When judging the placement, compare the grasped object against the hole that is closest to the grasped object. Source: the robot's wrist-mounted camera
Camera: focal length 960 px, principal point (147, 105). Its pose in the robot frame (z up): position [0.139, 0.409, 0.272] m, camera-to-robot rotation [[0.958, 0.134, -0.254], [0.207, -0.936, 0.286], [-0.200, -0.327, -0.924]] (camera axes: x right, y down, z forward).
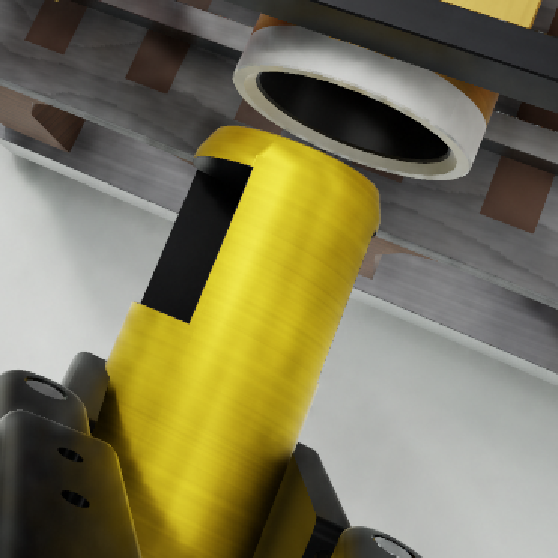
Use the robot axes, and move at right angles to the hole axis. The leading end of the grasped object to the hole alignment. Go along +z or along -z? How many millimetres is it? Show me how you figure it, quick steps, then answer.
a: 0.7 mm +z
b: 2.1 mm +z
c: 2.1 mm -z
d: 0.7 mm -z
Move right ≈ 5.1 mm, along [0.96, -0.22, -0.14]
Move to the far side ≈ -2.8 mm, along [-0.13, 0.05, -0.99]
z: 5.1 × -0.14 + -2.8 × -0.99 = 2.1 mm
Answer: b
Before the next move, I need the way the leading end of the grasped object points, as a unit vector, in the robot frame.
[0.21, 0.98, 0.02]
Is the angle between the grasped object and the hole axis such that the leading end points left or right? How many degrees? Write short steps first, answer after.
Leading end at (296, 162)
50 mm back along its center line: (179, 454)
If it were straight, that would be at (173, 451)
The difference has a component of 6.6 px right
At about 6.53 px/mm, that's 6.6 / 6.53 = 1.0 mm
Its rear end leans asin(1.0 / 50) = 1° that way, so its leading end points left
Answer: Left, 1°
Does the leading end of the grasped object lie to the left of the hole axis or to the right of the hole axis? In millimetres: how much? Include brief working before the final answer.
Leading end at (296, 162), hole at (347, 123)
Gap along the axis ≈ 8.7 mm
Pushed straight in, it lands at (316, 115)
Its miss has a component of 31.4 px left
Scale that way ≈ 6.11 px/mm
Offset = 31.4 / 6.11 = 5.1 mm
Answer: Left, 5.1 mm
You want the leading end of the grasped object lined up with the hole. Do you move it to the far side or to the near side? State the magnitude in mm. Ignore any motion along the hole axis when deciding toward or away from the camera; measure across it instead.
Near side, 2.8 mm
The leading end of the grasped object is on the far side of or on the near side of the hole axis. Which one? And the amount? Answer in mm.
Far side, 2.8 mm
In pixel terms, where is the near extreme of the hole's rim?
(361, 94)
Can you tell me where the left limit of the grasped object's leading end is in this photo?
(213, 129)
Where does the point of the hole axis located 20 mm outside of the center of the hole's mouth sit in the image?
(300, 234)
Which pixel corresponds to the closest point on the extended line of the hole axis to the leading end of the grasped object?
(327, 171)
